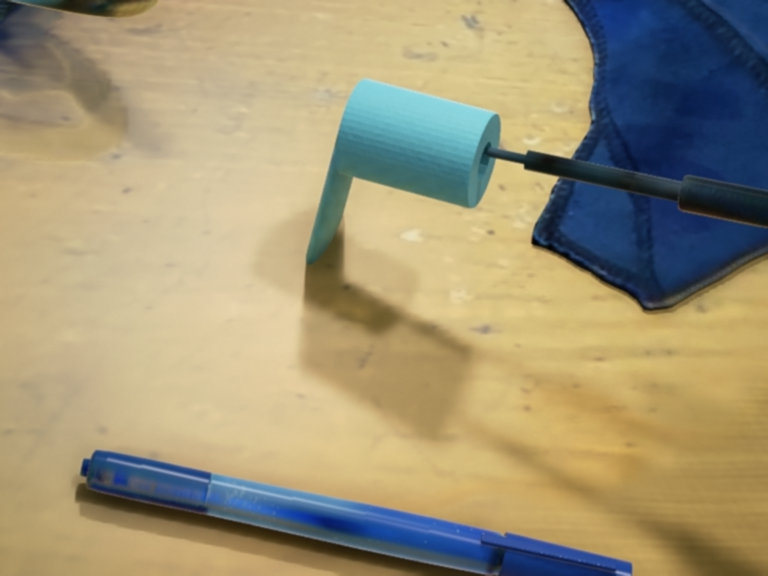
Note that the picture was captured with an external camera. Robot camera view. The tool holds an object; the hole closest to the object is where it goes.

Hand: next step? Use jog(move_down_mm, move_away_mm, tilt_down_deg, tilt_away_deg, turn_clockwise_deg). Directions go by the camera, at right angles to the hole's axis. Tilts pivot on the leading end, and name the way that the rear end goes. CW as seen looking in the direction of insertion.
jog(2.3, 4.9, 3, 0, 0)
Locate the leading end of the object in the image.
x=488, y=152
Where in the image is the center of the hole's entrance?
x=484, y=161
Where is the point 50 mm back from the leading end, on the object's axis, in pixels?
x=699, y=194
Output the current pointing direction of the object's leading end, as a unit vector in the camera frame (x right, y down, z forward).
[-0.95, -0.20, 0.25]
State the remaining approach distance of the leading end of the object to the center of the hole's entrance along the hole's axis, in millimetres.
1.5 mm
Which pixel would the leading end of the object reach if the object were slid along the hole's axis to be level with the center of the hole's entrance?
x=482, y=150
